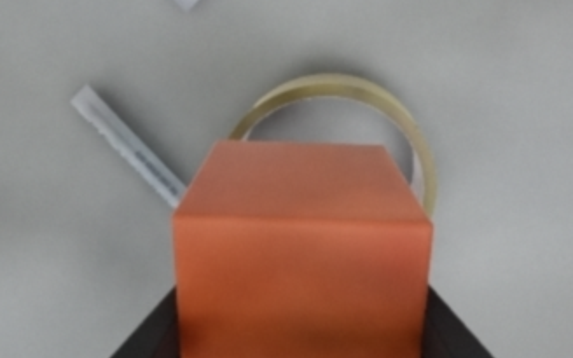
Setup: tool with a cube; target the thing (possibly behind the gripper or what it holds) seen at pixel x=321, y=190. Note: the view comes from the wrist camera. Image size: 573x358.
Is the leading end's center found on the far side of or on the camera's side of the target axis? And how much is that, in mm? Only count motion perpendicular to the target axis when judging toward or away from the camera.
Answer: camera's side, 8.4 mm
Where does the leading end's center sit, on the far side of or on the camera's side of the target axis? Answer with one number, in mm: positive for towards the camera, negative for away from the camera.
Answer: 8.4
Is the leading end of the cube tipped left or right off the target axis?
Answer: left
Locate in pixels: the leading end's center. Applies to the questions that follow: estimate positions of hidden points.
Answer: (297, 223)
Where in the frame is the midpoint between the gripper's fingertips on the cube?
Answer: (299, 294)
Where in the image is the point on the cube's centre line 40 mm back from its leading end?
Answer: (296, 307)
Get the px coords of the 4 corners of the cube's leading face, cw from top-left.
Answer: (212, 138), (387, 142), (374, 300), (217, 295)
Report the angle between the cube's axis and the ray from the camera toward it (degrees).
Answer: 26°
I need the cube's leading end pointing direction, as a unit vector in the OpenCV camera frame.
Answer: [0.02, -0.29, 0.96]
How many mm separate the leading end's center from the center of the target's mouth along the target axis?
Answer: 48.9 mm
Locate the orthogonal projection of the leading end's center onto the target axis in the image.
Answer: (310, 252)
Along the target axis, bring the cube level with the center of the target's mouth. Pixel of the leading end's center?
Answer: (312, 167)
